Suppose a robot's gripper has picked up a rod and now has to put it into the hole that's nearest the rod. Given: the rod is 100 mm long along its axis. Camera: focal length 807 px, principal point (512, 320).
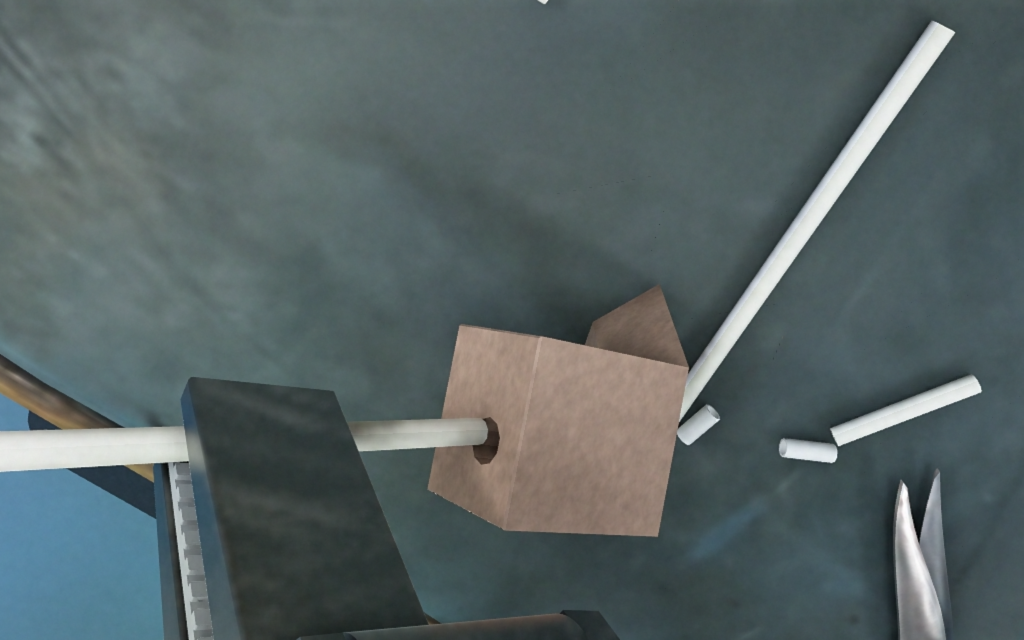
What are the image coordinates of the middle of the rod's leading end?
(479, 431)
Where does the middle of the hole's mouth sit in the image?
(485, 440)
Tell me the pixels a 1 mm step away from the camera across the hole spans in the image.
2.8
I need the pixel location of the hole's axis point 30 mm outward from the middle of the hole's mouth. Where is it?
(344, 424)
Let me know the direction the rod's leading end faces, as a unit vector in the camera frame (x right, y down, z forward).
[0.74, 0.06, 0.67]
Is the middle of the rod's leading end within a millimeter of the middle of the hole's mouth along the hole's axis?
yes
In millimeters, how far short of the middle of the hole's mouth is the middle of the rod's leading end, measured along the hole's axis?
0.7 mm
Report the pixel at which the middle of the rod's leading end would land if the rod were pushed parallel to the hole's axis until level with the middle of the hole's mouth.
(482, 431)
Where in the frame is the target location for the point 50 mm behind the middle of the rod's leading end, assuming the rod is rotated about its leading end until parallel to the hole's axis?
(225, 400)
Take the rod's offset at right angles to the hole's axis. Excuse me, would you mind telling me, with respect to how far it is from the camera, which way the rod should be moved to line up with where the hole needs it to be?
Nearer the camera
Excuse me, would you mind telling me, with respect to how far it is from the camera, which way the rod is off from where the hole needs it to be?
Too far from the camera
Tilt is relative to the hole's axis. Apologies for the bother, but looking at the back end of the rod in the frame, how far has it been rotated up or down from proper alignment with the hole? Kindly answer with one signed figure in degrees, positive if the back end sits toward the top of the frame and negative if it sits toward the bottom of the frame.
-7°
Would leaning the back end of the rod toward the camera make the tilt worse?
Yes
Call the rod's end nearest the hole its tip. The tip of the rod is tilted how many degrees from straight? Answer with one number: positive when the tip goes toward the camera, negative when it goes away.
-7°
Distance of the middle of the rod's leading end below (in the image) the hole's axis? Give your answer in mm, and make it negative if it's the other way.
-1.7
